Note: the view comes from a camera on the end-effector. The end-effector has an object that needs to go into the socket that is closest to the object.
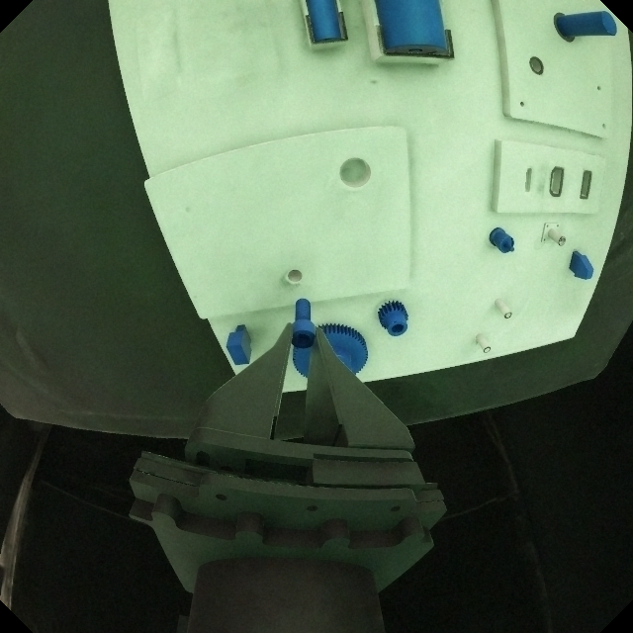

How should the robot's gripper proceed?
Shift the object 5.1 mm left. Then push it straight in.

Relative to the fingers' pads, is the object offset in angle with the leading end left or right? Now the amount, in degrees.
3° left

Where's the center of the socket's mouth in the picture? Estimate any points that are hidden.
[295, 276]

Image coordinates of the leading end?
[302, 304]

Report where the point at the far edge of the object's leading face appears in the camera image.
[302, 310]

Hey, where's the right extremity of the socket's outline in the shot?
[302, 276]

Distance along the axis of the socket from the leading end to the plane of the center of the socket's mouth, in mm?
30.2 mm

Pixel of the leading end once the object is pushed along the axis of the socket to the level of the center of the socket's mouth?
[303, 275]

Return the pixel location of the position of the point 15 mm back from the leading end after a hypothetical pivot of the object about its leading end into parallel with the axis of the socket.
[302, 321]

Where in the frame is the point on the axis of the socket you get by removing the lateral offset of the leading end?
[293, 304]
